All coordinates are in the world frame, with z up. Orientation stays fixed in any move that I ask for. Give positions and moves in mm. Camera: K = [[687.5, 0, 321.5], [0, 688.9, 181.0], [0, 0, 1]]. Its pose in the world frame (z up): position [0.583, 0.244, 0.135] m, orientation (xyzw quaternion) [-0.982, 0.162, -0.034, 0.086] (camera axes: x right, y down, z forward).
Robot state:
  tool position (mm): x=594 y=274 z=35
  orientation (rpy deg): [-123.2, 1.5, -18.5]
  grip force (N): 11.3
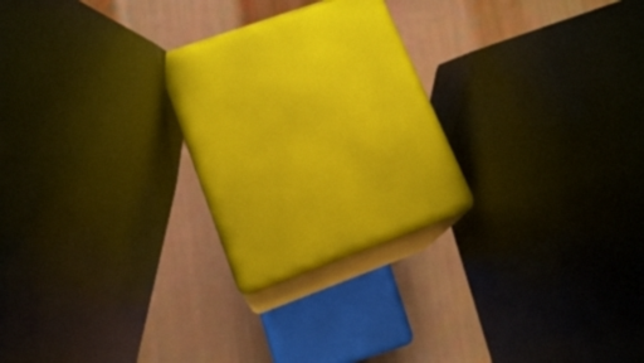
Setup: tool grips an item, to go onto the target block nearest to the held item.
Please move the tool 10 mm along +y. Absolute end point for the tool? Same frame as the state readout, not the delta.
x=594 y=284 z=35
